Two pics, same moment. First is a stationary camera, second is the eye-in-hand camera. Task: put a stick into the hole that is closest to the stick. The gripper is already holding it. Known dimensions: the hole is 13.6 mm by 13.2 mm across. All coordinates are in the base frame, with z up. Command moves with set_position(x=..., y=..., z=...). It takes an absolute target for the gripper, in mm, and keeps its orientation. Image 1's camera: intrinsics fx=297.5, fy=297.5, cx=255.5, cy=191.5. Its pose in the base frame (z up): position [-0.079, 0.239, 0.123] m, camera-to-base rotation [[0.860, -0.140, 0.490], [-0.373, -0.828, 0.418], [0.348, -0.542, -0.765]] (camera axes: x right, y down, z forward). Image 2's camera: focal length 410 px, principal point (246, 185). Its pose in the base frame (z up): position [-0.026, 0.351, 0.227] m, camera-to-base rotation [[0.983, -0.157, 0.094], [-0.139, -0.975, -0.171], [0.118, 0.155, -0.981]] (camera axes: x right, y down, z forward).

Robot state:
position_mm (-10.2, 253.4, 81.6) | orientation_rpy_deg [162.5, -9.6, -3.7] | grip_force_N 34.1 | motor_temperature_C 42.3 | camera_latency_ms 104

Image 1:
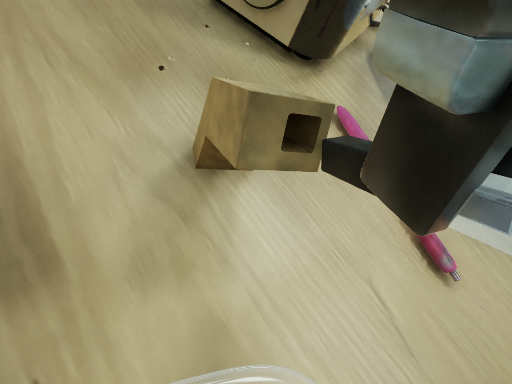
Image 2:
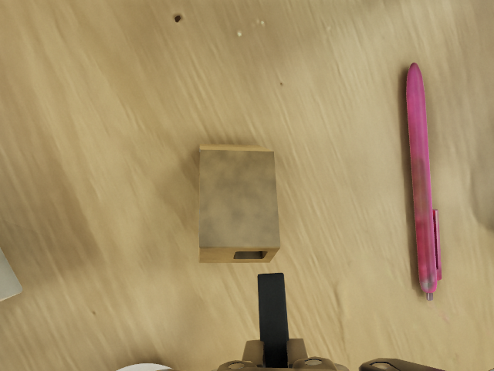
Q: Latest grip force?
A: 34.1 N
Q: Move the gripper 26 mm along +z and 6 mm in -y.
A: set_position(x=-10.2, y=247.4, z=107.6)
